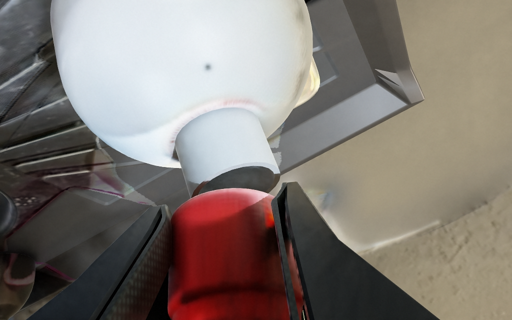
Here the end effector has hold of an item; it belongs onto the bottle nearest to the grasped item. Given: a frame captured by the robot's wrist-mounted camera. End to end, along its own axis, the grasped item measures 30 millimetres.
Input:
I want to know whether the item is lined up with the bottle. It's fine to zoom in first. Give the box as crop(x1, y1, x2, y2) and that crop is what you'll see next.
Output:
crop(110, 70, 360, 320)
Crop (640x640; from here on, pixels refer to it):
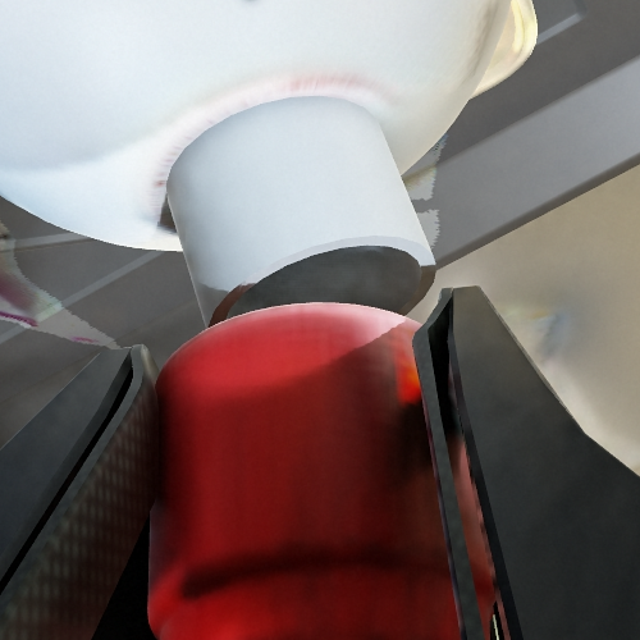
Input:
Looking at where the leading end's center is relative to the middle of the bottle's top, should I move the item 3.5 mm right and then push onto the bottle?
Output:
Not yet. Swing the item's back end 13.1° right and 7.5° away from the camera, pivoting on its leading end. Then make that move, and slide it straight on.
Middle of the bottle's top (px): (324, 303)
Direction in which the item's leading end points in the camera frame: [-0.08, -0.80, 0.59]
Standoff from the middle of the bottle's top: 7.1 mm
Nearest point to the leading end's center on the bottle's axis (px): (347, 369)
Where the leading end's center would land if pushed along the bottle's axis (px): (288, 313)
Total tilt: 15.1°
